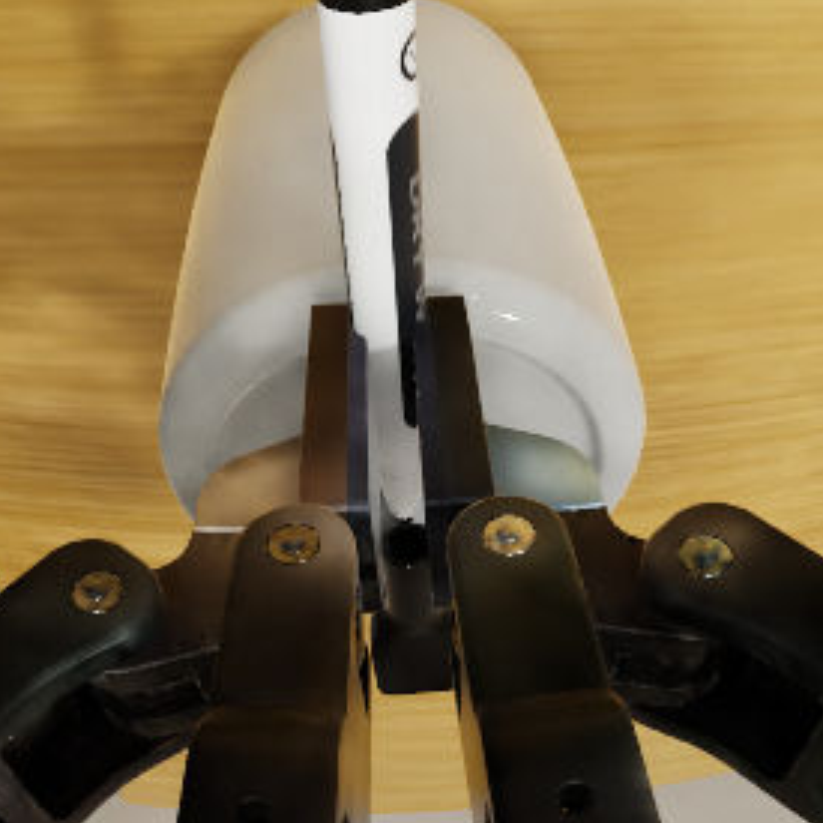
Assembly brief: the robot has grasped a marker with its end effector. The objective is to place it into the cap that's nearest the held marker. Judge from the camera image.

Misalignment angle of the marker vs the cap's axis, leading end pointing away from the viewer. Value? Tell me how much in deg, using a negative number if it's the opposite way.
+2

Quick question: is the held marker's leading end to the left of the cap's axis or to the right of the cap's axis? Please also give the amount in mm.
0 mm

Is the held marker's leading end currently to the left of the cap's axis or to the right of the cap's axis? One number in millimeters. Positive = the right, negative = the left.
0

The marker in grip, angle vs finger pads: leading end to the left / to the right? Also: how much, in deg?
0°

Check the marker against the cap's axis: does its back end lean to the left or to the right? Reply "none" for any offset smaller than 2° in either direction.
none

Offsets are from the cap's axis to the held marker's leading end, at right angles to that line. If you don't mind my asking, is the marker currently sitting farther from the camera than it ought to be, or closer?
farther

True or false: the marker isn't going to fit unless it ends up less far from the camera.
True
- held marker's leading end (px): (405, 525)
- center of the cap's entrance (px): (409, 544)
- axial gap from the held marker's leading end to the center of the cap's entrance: 3 mm
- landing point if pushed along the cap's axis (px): (406, 535)
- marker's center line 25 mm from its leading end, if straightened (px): (394, 419)
